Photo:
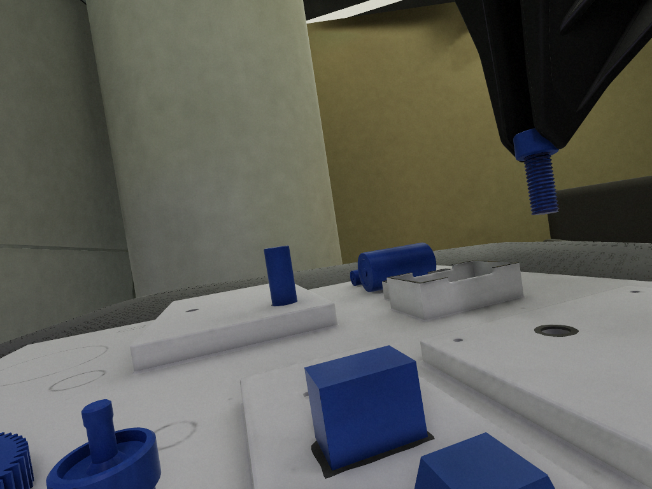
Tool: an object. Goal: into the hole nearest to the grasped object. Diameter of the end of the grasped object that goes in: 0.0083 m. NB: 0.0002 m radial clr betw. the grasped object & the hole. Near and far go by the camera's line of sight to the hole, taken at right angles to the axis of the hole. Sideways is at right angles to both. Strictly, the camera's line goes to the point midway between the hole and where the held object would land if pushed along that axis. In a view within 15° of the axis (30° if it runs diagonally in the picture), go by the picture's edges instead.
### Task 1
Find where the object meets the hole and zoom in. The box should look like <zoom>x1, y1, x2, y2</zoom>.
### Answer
<zoom>370, 110, 640, 380</zoom>
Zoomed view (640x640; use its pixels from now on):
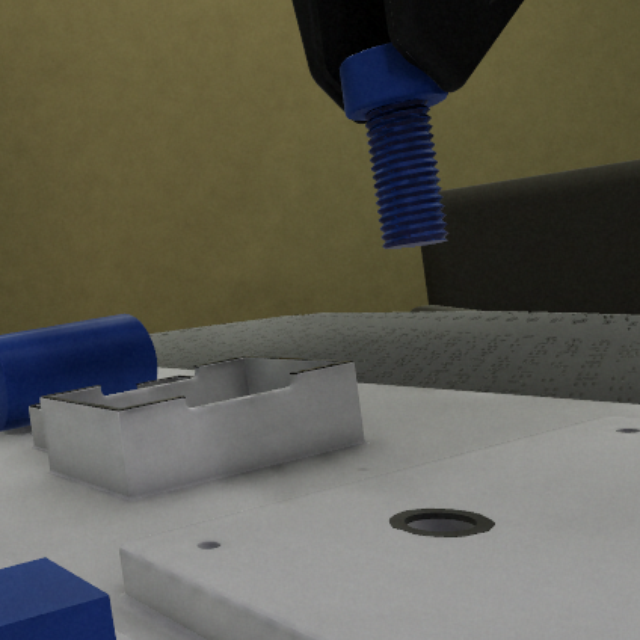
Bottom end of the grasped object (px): (415, 244)
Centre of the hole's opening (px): (439, 521)
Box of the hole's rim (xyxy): [404, 512, 476, 531]
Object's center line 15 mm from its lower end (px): (401, 142)
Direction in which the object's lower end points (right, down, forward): [0.10, 0.99, -0.06]
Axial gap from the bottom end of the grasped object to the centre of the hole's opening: 40 mm
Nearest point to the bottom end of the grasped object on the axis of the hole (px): (403, 246)
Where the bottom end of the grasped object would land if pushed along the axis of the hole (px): (451, 518)
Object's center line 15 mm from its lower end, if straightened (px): (401, 140)
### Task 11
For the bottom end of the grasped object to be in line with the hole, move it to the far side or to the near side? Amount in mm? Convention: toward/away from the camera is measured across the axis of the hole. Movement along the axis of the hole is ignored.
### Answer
2 mm to the near side
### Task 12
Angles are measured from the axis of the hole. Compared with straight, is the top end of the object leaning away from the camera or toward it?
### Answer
Away
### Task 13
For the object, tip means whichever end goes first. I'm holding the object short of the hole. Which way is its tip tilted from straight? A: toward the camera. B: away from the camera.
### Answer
A
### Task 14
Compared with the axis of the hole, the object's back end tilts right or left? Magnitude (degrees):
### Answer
0.0°
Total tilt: 5.9°
